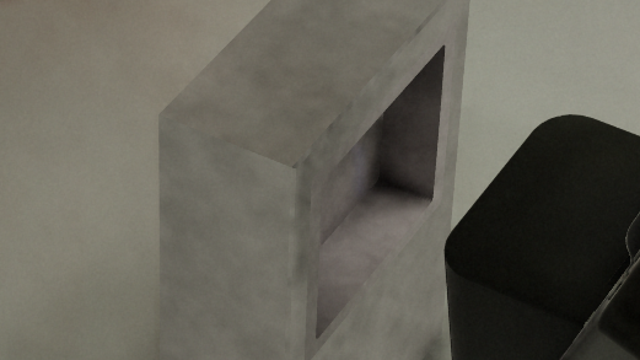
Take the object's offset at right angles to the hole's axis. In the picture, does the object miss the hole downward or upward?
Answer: It misses downward in the picture.
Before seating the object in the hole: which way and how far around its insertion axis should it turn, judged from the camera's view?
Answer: clockwise 7°
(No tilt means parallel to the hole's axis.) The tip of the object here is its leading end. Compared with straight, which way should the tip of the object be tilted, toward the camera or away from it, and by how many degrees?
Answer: Toward the camera, 5°
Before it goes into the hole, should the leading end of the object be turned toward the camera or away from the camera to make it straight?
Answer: toward
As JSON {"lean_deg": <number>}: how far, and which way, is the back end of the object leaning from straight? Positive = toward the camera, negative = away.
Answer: {"lean_deg": 5}
